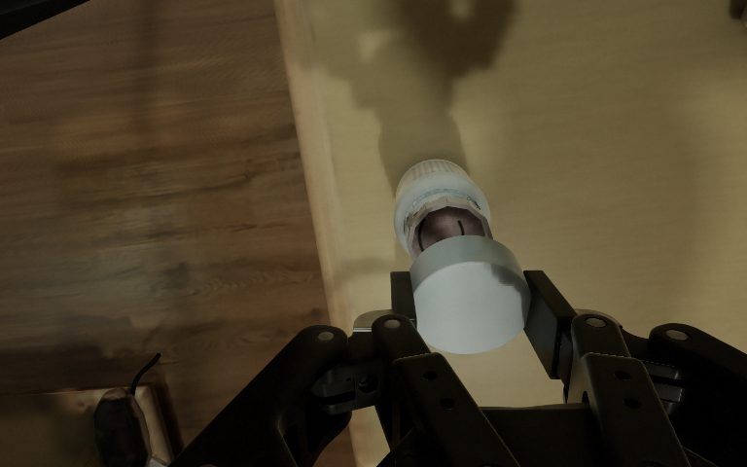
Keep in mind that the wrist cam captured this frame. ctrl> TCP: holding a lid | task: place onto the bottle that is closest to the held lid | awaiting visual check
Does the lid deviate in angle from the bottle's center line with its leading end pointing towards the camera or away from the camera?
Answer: towards
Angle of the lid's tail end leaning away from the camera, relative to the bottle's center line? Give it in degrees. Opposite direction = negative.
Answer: 15
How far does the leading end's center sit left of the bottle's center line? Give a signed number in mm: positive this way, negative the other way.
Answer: -0.2
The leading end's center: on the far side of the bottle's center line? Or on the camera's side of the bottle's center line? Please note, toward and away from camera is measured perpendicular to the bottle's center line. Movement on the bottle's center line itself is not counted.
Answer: far side
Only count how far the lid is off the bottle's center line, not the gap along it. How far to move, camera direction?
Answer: 6.9 mm toward the camera.
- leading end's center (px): (463, 282)
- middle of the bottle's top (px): (450, 242)
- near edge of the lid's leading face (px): (448, 237)
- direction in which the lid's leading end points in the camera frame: [0.04, -0.53, 0.85]
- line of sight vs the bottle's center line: 19°
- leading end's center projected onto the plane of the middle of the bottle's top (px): (455, 256)
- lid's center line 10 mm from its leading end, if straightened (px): (467, 293)
